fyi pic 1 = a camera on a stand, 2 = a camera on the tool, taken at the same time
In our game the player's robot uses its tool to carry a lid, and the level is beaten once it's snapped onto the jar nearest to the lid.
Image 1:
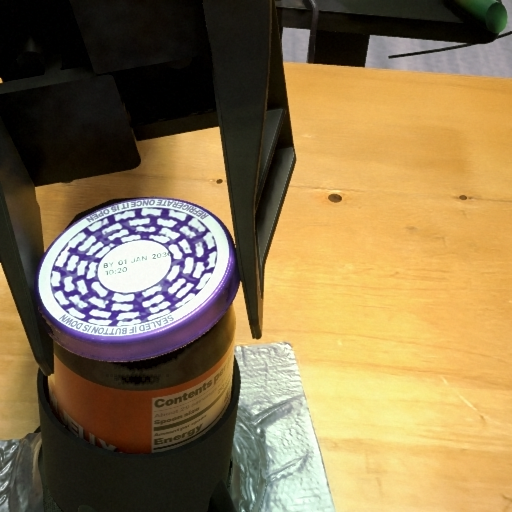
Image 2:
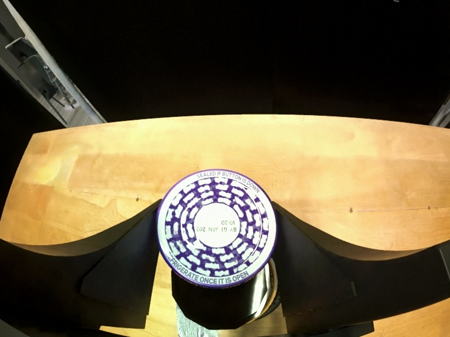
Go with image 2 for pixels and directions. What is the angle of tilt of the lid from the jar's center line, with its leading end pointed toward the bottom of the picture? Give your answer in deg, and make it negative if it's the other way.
1
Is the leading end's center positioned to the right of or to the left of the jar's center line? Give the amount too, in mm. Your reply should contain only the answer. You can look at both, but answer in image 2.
1 mm right
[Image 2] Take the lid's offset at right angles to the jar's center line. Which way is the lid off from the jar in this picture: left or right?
right
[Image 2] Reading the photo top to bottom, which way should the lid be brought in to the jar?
Toward the bottom
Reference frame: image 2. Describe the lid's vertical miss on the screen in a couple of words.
Too far up
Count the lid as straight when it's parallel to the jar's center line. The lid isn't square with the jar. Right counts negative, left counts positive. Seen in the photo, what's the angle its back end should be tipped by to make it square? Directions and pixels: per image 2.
13°
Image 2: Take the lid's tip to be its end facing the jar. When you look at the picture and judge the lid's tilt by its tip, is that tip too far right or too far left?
The tip is too far left.
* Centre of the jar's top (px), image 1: (141, 248)
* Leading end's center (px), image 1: (139, 283)
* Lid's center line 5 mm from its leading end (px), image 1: (136, 272)
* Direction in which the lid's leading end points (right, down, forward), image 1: [0.14, 0.72, 0.68]
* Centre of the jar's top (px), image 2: (218, 282)
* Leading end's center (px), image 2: (216, 228)
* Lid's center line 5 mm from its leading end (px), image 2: (216, 226)
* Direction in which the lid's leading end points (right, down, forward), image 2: [-0.04, 0.47, 0.88]
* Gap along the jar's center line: 12 mm
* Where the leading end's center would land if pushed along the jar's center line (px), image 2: (220, 231)
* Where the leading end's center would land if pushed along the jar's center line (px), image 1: (139, 309)
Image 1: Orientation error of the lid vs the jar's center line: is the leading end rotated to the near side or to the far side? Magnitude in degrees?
1° to the far side
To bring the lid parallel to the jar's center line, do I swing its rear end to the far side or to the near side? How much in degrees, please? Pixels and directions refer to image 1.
1° to the far side
